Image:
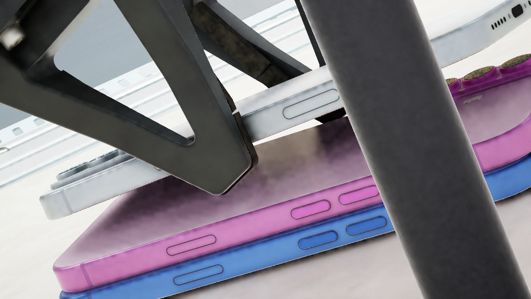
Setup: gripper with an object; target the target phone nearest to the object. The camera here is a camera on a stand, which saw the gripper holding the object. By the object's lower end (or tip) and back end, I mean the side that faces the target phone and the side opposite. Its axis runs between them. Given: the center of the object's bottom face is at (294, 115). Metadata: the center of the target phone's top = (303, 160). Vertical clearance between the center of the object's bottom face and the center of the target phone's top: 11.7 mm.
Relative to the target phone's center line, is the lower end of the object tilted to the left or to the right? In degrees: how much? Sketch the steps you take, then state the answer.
Lower end at (294, 115)
10 mm back along its center line: (280, 83)
If it were straight, that would be at (281, 83)
The difference has a component of 0.5 px to the left
At about 3.53 px/mm, that's 0.5 / 3.53 = 0.1 mm
Its back end leans asin(0.1 / 10) = 1° that way, so its lower end points to the right
Final answer: Right, 1°
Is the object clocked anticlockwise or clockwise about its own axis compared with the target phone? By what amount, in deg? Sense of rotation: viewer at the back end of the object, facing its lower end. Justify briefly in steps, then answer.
Across its lower end, its midline runs from (95, 194) to (523, 24)
Matched to the target phone, that would run from (84, 201) to (530, 19)
So it's rolled about 6° clockwise
Final answer: Clockwise, 6°
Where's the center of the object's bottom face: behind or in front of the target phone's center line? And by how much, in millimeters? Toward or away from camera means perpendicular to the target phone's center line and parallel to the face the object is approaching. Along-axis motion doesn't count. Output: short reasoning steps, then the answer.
Lower end at (294, 115), target phone at (303, 160)
Gap along the axis ≈ 11.7 mm
Pushed straight on, it lands at (310, 152)
Its miss has a component of 4.3 px away from the viewer
Scale that way ≈ 0.83 px/mm
Offset = 4.3 / 0.83 = 5.2 mm
Final answer: Behind, 5.2 mm
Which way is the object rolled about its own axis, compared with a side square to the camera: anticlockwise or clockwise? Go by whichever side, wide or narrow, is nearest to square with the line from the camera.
Clockwise
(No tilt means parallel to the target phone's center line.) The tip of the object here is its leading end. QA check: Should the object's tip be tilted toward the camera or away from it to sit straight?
The tip should be tilted 8° away from the camera.
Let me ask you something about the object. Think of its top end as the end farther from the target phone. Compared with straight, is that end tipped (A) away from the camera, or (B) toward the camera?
A
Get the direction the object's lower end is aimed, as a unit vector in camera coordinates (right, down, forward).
[0.40, 0.91, 0.08]
